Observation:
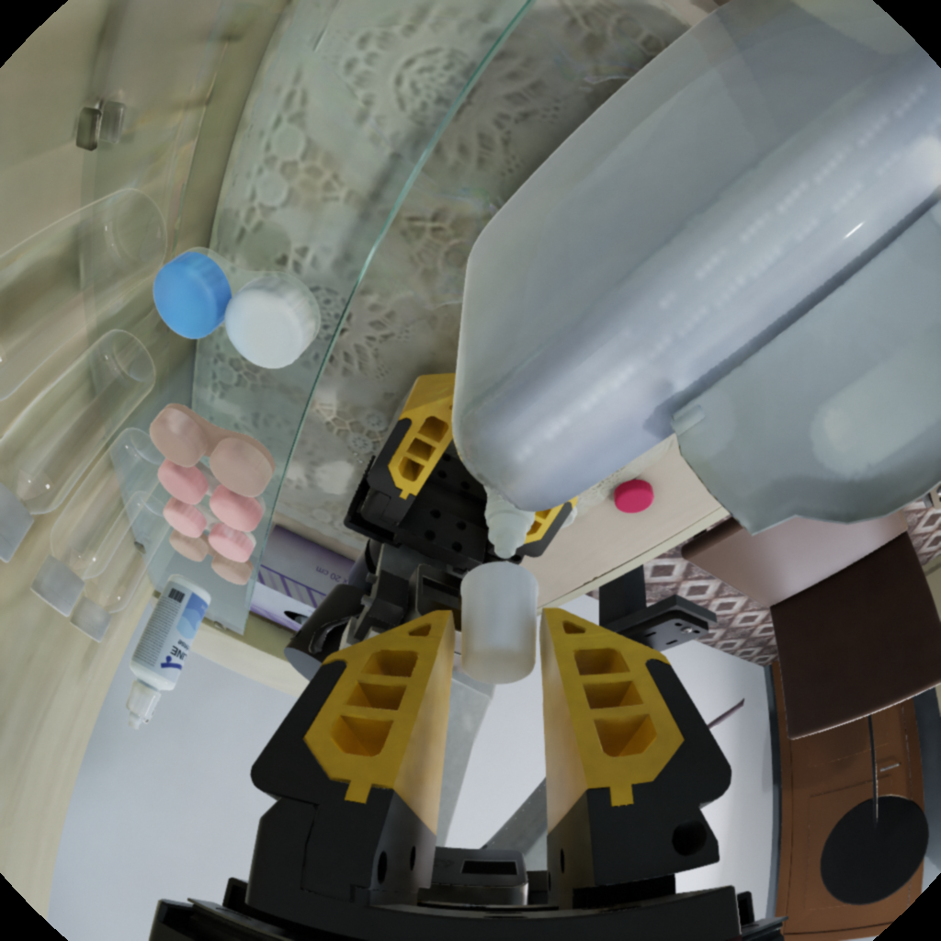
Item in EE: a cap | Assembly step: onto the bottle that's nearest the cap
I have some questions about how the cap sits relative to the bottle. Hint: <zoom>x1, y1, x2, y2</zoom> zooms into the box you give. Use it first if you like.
<zoom>420, 490, 610, 680</zoom>
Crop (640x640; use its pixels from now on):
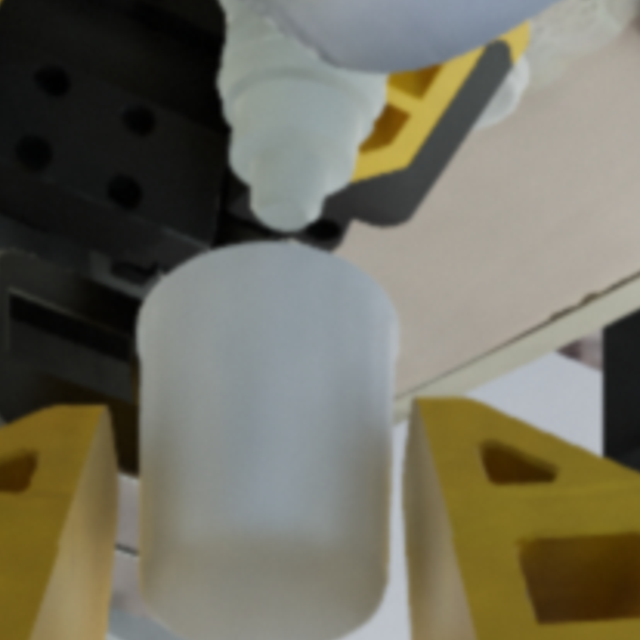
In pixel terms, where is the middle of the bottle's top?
(284, 217)
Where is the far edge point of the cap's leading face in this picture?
(260, 414)
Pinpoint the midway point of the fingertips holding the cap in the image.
(265, 451)
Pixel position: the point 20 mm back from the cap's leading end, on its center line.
(265, 501)
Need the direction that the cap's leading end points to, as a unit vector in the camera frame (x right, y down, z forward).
[0.06, -0.52, 0.85]
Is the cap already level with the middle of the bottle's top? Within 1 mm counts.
No
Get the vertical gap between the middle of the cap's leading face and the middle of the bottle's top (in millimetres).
12.7
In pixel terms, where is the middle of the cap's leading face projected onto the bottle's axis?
(269, 330)
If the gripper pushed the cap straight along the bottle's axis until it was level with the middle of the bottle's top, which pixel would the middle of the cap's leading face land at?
(282, 220)
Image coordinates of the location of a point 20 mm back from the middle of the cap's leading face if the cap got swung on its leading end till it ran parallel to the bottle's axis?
(241, 528)
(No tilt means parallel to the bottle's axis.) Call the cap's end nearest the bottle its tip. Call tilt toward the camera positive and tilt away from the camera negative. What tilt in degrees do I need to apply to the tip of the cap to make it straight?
+16°
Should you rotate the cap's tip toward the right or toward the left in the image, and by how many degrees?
Toward the right, 5°
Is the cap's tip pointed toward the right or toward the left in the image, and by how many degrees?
Toward the left, 5°
